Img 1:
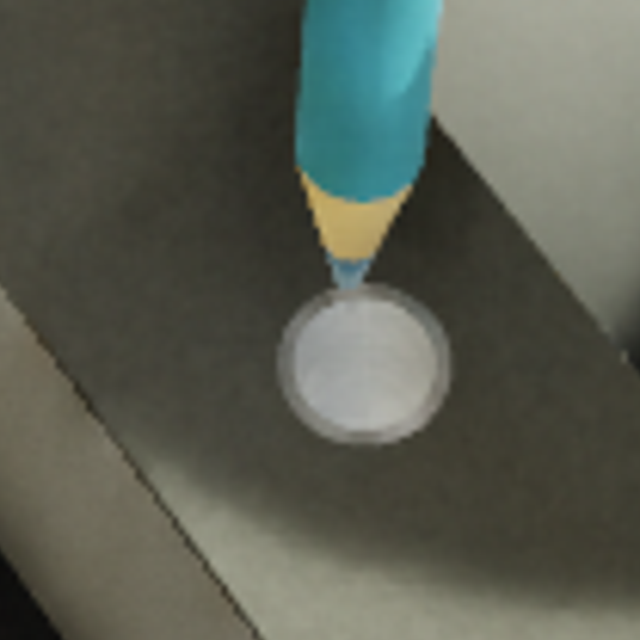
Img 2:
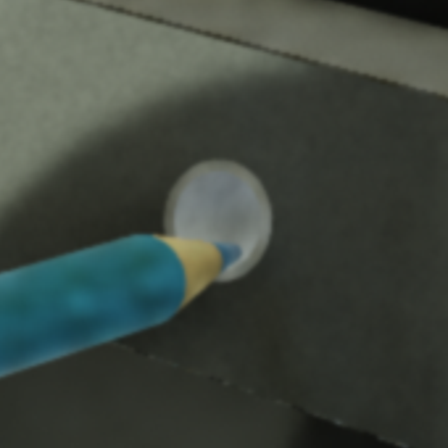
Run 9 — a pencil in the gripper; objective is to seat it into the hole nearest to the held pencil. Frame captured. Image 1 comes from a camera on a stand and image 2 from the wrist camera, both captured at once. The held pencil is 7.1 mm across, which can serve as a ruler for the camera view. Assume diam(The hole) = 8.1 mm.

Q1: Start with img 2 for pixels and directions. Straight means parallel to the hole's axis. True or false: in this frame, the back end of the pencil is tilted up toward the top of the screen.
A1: False
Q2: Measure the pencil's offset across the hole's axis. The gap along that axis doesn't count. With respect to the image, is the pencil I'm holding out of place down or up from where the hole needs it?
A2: down
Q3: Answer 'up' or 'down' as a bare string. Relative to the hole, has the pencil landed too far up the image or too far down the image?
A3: down
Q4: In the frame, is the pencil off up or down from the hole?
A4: down
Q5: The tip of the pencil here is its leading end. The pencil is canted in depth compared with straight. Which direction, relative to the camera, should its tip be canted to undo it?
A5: Toward the camera
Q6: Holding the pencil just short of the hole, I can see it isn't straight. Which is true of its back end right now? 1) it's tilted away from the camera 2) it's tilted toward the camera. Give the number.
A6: 2
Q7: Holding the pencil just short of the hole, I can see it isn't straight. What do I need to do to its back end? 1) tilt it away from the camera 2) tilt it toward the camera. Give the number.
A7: 1
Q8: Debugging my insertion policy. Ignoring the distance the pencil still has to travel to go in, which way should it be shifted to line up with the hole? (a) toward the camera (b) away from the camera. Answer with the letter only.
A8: b
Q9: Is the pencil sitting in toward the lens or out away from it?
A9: in
